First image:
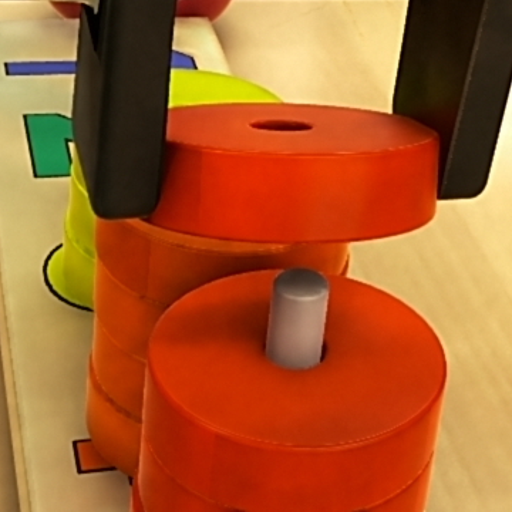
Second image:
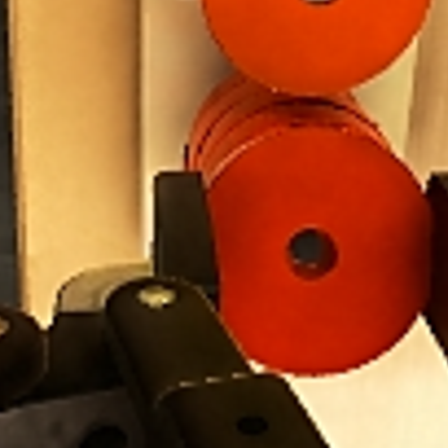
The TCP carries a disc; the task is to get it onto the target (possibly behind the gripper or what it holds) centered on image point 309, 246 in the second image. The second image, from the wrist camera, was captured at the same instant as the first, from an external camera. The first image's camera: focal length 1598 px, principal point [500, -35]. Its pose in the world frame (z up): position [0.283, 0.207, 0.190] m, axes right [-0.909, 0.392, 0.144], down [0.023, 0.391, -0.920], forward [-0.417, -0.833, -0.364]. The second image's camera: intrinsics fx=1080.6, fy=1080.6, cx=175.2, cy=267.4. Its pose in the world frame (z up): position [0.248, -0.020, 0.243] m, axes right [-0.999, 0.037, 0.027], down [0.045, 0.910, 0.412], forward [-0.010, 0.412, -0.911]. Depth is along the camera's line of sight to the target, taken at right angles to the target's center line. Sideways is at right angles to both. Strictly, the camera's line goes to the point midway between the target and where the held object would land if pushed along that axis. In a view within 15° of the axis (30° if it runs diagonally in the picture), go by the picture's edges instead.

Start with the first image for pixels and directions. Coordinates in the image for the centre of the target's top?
[301, 281]
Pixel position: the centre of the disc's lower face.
[282, 209]
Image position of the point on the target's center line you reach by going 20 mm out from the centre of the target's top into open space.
[318, 135]
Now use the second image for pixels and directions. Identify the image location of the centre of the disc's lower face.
[303, 247]
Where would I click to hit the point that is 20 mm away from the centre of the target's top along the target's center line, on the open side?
[328, 300]
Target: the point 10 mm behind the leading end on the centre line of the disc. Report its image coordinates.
[315, 253]
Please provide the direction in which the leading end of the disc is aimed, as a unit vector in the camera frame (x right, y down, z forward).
[-0.06, -0.10, 0.99]
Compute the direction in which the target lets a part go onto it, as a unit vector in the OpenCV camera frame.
[-0.03, -0.41, 0.91]
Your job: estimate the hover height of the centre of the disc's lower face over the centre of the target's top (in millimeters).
8.2
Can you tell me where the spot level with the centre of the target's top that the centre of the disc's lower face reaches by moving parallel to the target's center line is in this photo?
[296, 227]
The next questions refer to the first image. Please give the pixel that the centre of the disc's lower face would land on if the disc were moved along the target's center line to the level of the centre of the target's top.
[276, 267]
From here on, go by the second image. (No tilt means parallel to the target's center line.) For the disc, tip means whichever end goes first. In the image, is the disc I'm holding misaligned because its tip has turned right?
No
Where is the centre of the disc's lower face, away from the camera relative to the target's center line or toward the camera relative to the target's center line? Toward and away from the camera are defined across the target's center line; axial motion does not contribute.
toward
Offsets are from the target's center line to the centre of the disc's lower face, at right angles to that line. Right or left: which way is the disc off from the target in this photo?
It's off to the left.
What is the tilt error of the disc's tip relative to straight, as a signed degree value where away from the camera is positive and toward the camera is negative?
+17°
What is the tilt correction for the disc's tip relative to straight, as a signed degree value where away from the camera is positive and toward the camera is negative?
-17°
